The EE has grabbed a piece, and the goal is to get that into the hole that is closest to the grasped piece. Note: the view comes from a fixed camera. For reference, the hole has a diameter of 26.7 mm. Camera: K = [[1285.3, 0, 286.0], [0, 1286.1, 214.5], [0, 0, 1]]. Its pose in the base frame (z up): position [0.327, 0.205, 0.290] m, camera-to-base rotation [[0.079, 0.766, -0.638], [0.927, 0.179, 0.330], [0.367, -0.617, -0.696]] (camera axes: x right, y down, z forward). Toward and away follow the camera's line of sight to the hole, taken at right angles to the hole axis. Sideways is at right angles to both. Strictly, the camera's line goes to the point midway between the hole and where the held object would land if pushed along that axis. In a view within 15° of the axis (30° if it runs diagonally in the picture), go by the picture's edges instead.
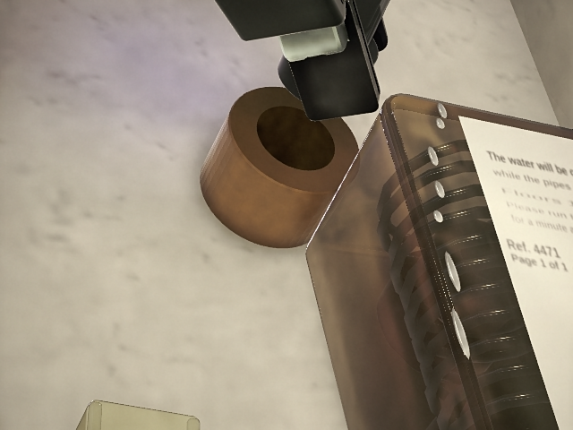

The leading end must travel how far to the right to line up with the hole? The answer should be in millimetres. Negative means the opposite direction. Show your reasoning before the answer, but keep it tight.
Leading end at x=317, y=82, hole at x=296, y=137
Gap along the axis ≈ 24.1 mm
Pushed straight in, it lands at x=287, y=135
Its miss has a component of 8.6 px to the left
Scale that way ≈ 3.22 px/mm
Offset = 8.6 / 3.22 = 2.7 mm
Answer: 2.7
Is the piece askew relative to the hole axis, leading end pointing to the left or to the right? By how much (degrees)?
right, 3°
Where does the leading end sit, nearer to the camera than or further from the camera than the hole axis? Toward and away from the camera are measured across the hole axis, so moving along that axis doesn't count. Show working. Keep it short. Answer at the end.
Leading end at x=317, y=82, hole at x=296, y=137
Gap along the axis ≈ 24.1 mm
Pushed straight in, it lands at x=287, y=135
Its miss has a component of 2.8 px nearer to the camera
Scale that way ≈ 2.11 px/mm
Offset = 2.8 / 2.11 = 1.3 mm
Answer: nearer
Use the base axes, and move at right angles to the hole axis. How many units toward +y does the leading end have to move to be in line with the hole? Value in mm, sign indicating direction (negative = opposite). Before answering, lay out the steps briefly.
Move to the right ≈ 2.7 mm, along [0.43, 0.90, 0.00]
Move further from the camera ≈ 1.3 mm, along [-0.90, 0.43, 0.00]
y: 2.7 × 0.9 + 1.3 × 0.43 = 3.0 mm
Answer: 3.0
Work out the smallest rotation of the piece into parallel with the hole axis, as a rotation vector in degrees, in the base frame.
[0, 5, 0]
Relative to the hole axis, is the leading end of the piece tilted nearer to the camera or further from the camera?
nearer
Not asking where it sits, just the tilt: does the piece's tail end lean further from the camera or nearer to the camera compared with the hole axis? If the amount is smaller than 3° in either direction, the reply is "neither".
further
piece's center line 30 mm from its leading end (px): x=355, y=2
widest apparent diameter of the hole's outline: 84 px
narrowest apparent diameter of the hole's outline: 56 px
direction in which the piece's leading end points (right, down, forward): [-0.35, 0.69, 0.63]
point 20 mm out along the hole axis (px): x=320, y=93
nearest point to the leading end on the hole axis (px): x=326, y=84
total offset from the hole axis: 3.0 mm
